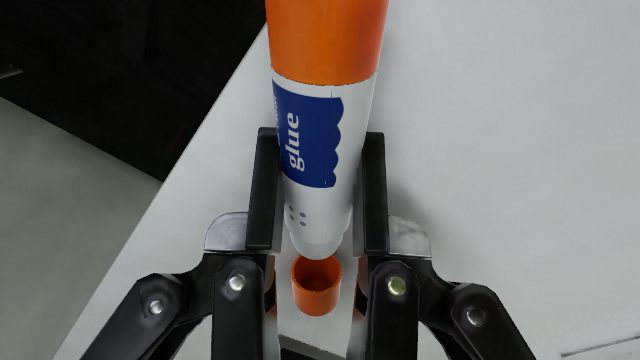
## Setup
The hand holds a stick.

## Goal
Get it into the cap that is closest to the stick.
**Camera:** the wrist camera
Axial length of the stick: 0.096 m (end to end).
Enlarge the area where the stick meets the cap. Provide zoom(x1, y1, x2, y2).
zoom(180, 0, 530, 350)
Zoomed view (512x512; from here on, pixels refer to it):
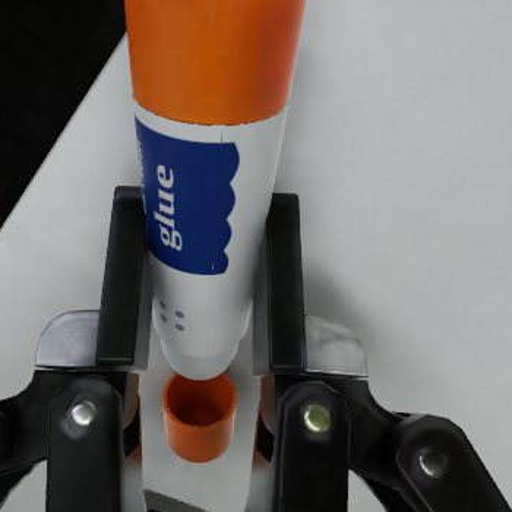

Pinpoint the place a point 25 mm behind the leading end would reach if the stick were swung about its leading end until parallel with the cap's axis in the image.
[199, 289]

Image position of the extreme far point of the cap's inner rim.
[199, 367]

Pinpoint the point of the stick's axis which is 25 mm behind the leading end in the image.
[201, 297]

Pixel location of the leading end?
[199, 349]

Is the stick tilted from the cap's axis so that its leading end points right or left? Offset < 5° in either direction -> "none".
none

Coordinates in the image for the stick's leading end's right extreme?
[232, 350]

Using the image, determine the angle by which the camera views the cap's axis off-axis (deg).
34

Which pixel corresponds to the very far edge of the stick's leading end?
[199, 322]

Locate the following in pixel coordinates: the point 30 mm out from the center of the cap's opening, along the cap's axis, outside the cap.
[200, 339]

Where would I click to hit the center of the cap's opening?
[199, 395]

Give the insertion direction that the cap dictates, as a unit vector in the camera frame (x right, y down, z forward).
[-0.01, 0.80, 0.60]

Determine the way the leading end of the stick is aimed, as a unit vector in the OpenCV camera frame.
[-0.04, 0.72, 0.69]

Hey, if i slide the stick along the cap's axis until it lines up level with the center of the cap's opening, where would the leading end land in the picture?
[199, 401]

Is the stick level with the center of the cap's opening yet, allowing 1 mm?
no

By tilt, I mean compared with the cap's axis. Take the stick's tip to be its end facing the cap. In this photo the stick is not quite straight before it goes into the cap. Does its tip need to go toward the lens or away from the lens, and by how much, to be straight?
Toward the lens, 7°

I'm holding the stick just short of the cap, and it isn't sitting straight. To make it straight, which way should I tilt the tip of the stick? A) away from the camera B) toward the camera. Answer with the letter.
B

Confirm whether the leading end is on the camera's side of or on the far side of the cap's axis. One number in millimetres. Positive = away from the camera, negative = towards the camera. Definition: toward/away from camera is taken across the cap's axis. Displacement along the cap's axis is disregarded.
-2.8

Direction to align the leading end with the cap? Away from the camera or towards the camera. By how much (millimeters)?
2.8 mm away

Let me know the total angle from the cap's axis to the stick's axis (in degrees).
7
